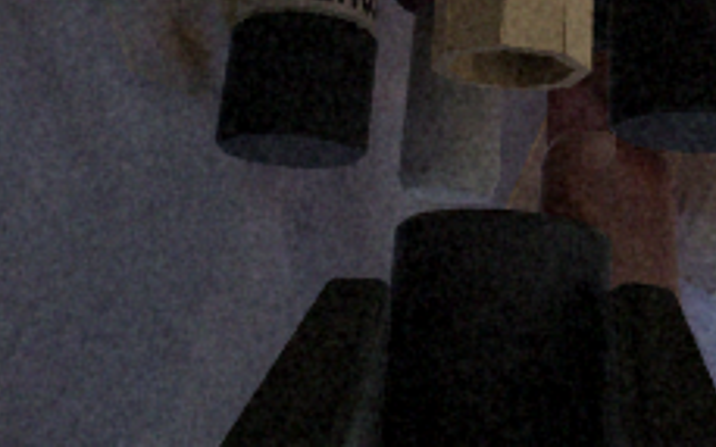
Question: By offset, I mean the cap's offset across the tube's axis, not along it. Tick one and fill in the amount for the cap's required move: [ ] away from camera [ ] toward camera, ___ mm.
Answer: Toward camera, 3.6 mm
